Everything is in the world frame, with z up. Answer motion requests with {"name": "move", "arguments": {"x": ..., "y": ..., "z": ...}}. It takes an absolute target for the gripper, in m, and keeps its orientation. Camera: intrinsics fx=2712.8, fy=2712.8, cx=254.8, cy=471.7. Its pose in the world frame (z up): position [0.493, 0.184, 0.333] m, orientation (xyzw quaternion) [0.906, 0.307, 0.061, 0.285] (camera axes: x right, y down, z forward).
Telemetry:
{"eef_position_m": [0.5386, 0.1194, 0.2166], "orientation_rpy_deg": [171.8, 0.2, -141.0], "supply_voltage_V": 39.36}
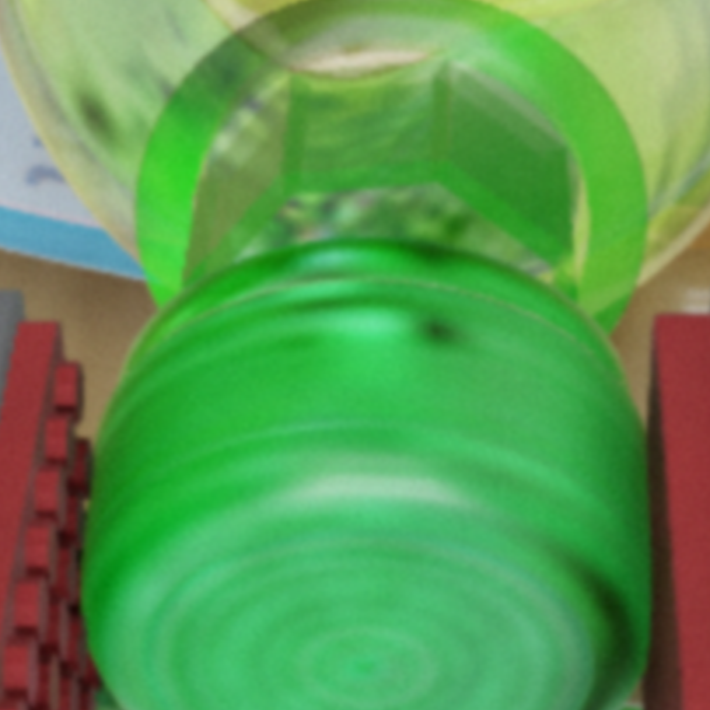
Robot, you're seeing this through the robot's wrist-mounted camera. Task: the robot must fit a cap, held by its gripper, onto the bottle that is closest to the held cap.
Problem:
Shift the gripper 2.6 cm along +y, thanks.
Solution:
{"name": "move", "arguments": {"x": 0.5386, "y": 0.1454, "z": 0.2166}}
